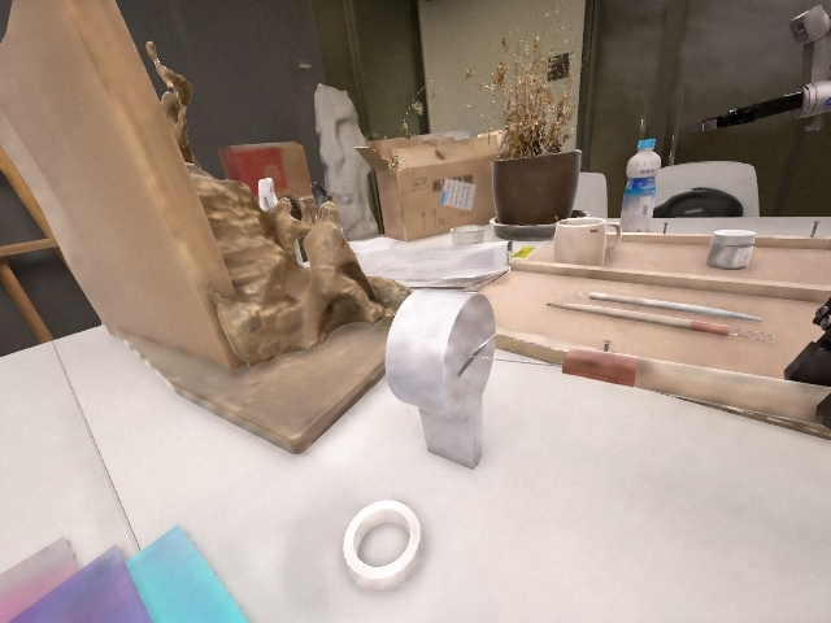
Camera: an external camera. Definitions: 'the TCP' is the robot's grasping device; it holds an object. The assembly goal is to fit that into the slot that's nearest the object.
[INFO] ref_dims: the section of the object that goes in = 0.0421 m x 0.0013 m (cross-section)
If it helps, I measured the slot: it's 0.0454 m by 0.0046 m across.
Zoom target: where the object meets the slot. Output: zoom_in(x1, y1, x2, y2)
zoom_in(331, 123, 831, 623)
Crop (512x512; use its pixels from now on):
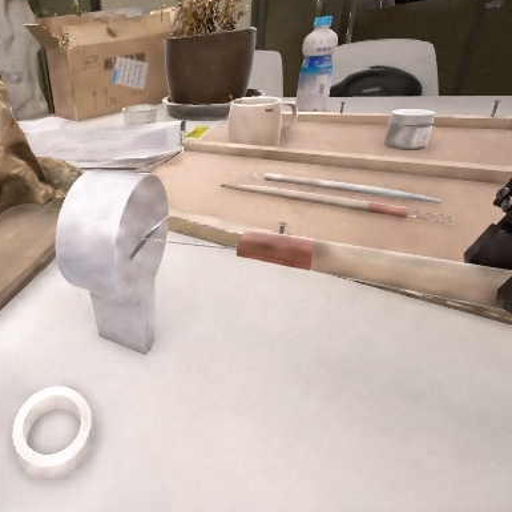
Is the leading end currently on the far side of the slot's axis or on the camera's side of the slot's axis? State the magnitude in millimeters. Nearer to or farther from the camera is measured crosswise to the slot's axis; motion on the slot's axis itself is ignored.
Can't tell exactly from this view: probably between 7.0 mm to the camera's side and 3.0 mm to the far side. A closer look or another angle would help.
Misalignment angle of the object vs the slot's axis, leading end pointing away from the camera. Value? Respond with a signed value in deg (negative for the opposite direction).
1
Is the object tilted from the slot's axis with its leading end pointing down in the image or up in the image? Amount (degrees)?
0 degrees
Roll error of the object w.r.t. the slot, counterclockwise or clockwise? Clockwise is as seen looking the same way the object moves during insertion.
Clockwise
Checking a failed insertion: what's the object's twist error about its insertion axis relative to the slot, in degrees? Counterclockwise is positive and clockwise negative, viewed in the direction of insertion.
-8°
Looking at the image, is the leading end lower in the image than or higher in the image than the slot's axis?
Higher
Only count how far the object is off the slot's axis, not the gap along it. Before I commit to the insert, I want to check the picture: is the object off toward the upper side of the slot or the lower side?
It's off toward the upper side in the picture.
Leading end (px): (154, 226)
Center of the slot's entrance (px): (145, 239)
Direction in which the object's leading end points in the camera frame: [-0.83, -0.12, 0.55]
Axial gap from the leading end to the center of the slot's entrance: 5.7 mm
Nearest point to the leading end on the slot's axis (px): (154, 241)
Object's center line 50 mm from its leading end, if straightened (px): (242, 243)
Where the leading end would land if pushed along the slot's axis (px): (146, 224)
